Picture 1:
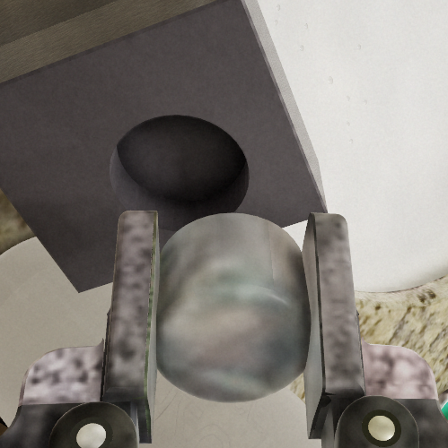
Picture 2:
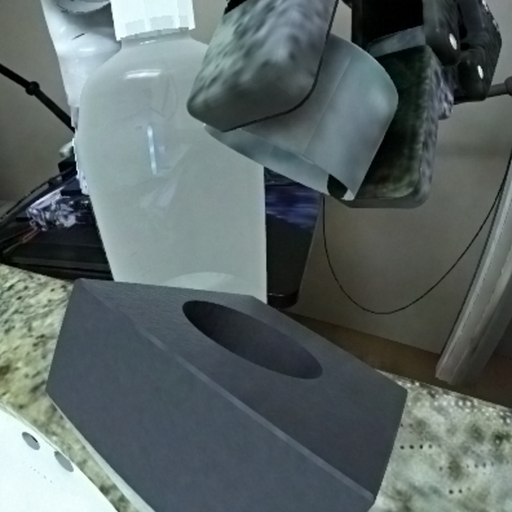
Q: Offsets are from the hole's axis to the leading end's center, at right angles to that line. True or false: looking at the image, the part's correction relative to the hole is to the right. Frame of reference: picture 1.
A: False
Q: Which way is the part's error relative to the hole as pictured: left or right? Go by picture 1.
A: Right
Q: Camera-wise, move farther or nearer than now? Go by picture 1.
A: Nearer
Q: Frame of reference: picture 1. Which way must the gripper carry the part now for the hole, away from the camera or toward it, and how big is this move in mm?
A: Toward the camera, 1.2 mm.
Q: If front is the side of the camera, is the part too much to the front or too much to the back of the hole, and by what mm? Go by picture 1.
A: Too much to the back, 1.2 mm.
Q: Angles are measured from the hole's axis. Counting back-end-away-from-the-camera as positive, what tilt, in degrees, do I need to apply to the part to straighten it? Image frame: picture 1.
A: 3 degrees
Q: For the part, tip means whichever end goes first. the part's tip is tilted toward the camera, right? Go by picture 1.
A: no
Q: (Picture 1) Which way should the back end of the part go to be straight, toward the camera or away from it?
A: Away from the camera, by 3°.
